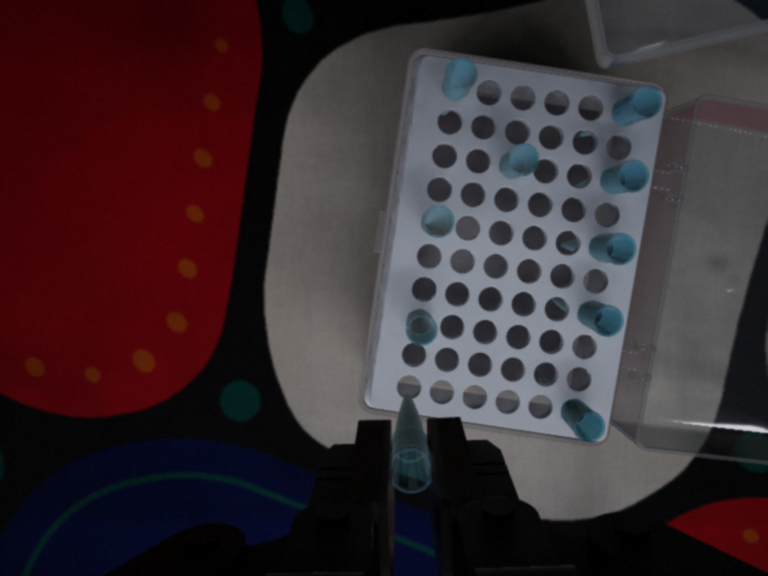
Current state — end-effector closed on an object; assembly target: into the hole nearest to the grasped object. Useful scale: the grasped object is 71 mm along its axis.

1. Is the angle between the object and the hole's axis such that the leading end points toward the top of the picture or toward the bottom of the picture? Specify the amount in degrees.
1.0° down
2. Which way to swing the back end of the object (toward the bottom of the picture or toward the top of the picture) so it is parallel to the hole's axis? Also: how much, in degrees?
1.0° down
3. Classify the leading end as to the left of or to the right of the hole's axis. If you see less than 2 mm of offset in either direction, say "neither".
neither
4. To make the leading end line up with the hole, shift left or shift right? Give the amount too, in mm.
1.1 mm right
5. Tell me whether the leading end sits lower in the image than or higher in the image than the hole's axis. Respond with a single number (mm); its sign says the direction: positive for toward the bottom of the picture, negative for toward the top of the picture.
-1.7
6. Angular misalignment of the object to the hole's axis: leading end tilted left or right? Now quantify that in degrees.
0.8° right
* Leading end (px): (407,396)
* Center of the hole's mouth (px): (409,386)
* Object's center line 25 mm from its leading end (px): (408,415)
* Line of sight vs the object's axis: 11.6°
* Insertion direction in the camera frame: [0.01, -0.08, 1.00]
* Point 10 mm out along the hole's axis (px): (410,393)
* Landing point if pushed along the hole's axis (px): (405,381)
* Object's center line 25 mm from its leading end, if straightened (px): (409,417)
